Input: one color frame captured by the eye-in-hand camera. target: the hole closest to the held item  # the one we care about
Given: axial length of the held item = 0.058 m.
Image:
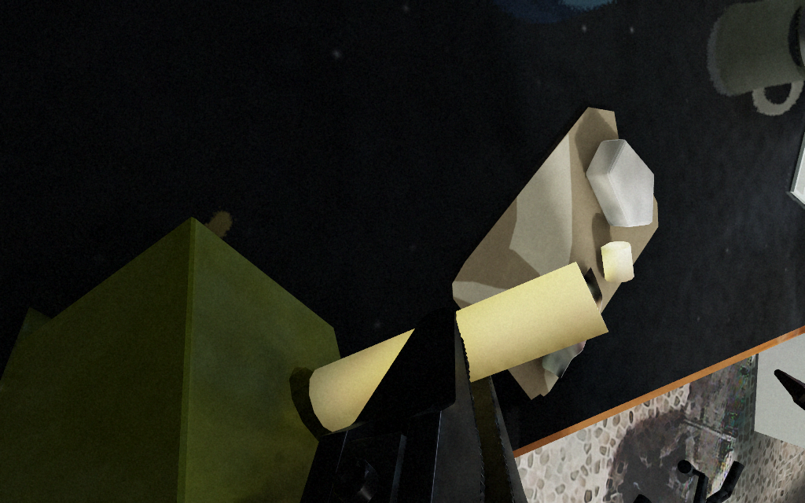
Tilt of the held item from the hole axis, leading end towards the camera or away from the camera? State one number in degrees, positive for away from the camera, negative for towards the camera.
6

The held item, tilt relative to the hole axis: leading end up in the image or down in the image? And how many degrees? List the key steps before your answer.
Leading end at (328, 399)
50 mm back along its center line: (550, 313)
If it were straight, that would be at (529, 273)
The difference has a component of 43.4 px down in the image
At about 5.3 px/mm, that's 43.4 / 5.3 = 8.2 mm
Its back end leans asin(8.2 / 50) = 9° that way, so its leading end points up in the image
Answer: 9° up

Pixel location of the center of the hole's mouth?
(318, 406)

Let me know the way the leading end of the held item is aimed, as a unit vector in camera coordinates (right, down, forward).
[-0.87, 0.41, 0.29]

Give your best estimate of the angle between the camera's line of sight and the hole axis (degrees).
65

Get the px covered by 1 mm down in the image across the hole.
4.7

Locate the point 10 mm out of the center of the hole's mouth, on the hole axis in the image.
(356, 382)

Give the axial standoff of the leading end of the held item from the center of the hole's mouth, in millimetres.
2.8

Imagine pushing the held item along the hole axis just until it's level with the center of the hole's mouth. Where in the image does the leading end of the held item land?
(317, 406)
